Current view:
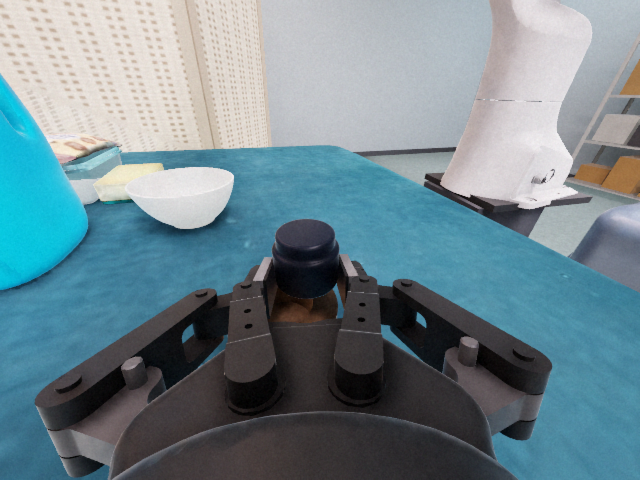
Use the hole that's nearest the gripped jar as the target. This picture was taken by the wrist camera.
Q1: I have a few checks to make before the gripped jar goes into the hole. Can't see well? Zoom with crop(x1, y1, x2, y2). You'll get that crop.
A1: crop(190, 200, 390, 400)
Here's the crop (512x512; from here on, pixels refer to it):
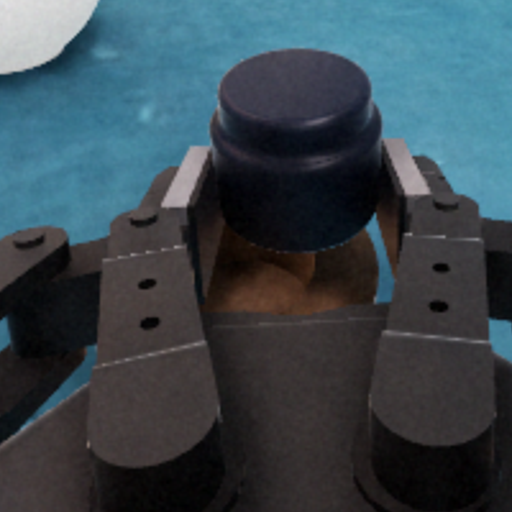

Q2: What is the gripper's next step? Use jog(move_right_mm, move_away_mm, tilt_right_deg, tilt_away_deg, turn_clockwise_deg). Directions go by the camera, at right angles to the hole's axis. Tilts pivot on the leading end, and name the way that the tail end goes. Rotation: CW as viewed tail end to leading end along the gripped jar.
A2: jog(-16.9, -4.3, 1, 1, 0)
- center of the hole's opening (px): (235, 261)
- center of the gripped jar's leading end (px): (299, 199)
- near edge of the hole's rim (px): (234, 327)
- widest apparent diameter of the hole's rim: 162 px
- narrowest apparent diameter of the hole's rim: 117 px
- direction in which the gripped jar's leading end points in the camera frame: [0.00, 0.85, 0.53]
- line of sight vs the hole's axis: 45°
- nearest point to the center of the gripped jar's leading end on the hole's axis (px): (231, 215)
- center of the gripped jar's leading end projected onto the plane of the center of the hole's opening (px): (299, 245)
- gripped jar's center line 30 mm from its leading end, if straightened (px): (298, 98)
